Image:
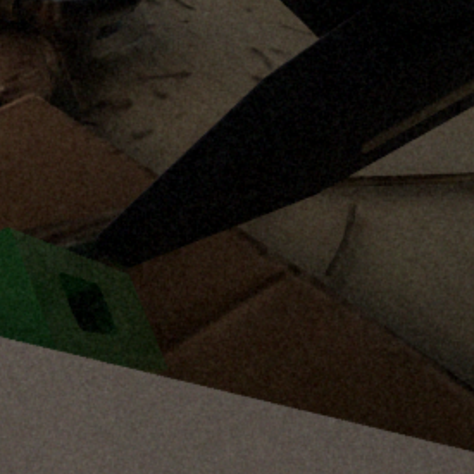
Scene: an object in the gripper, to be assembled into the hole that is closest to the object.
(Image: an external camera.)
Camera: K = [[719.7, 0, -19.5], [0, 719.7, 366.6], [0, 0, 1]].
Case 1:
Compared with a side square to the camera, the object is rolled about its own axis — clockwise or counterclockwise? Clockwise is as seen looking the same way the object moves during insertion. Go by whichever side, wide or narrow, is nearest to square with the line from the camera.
clockwise
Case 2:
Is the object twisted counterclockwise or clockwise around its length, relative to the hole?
clockwise
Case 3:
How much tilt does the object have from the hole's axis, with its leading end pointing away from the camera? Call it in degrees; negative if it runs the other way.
-5
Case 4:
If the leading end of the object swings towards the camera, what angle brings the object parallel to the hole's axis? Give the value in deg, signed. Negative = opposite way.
-5
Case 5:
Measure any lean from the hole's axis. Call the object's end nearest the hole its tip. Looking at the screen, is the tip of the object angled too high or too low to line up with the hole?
Too low
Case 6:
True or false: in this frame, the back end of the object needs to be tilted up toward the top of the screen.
False
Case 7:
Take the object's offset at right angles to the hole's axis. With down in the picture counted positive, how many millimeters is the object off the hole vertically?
-5.0 mm
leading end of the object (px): [105, 256]
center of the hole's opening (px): [89, 305]
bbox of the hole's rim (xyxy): [56, 270, 119, 336]
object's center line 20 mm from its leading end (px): [245, 169]
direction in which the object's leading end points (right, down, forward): [-0.80, 0.48, 0.36]
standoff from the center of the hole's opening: 0.47 cm
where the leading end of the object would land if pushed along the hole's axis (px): [75, 271]
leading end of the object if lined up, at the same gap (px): [120, 290]
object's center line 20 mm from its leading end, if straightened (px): [252, 181]
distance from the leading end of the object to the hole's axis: 0.50 cm
